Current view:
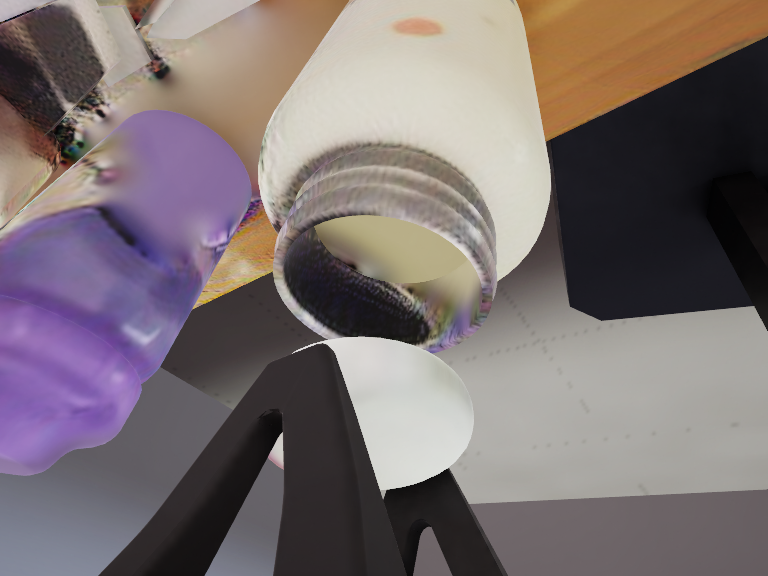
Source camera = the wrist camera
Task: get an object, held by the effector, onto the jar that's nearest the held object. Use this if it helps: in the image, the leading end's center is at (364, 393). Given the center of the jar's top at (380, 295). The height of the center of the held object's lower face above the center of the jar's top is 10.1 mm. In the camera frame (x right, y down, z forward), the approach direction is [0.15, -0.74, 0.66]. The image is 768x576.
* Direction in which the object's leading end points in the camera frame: [0.00, -0.68, 0.73]
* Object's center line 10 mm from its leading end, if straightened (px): (356, 432)
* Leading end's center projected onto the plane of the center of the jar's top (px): (371, 359)
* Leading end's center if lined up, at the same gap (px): (372, 332)
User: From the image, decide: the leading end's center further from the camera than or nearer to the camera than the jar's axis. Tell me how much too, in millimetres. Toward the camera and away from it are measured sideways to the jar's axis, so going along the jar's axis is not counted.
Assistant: 26.0 mm further
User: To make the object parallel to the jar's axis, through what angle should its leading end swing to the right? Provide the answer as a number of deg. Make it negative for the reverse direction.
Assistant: 8
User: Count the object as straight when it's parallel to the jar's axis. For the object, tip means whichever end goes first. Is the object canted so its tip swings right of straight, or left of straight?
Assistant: Left
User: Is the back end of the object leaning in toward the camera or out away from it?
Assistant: toward
